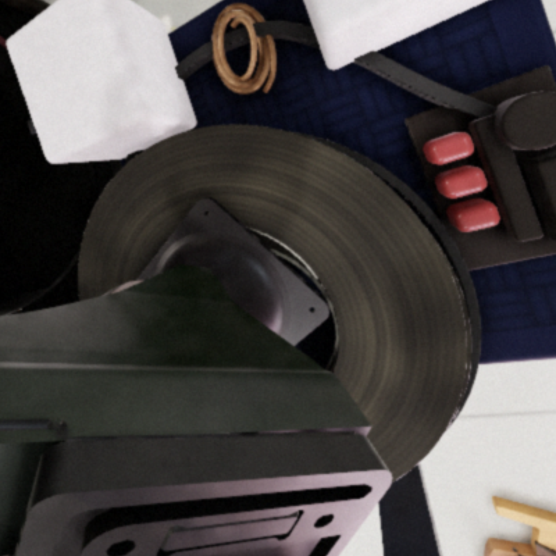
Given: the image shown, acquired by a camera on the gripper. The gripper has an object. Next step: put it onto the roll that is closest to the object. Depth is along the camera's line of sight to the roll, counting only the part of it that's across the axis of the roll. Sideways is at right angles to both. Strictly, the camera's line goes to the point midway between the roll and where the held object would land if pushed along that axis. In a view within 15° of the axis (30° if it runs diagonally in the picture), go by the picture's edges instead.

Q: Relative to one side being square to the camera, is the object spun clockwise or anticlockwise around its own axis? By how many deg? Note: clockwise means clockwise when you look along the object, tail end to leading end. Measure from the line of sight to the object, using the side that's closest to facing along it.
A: clockwise, 6 degrees
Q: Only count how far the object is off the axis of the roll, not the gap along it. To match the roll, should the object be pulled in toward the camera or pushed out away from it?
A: Pushed out
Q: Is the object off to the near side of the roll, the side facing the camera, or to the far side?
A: near
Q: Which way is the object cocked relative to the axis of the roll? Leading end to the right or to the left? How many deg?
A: left, 1 degree
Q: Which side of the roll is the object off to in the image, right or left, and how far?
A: Left, 12.7 mm
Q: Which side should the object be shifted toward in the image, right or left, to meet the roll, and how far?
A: Right, 12.7 mm
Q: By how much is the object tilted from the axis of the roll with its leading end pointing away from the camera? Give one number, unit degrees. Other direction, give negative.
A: 0
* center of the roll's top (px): [228, 323]
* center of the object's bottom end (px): [218, 299]
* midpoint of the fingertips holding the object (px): [146, 352]
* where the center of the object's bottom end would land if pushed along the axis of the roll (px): [219, 298]
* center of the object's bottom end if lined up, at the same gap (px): [227, 324]
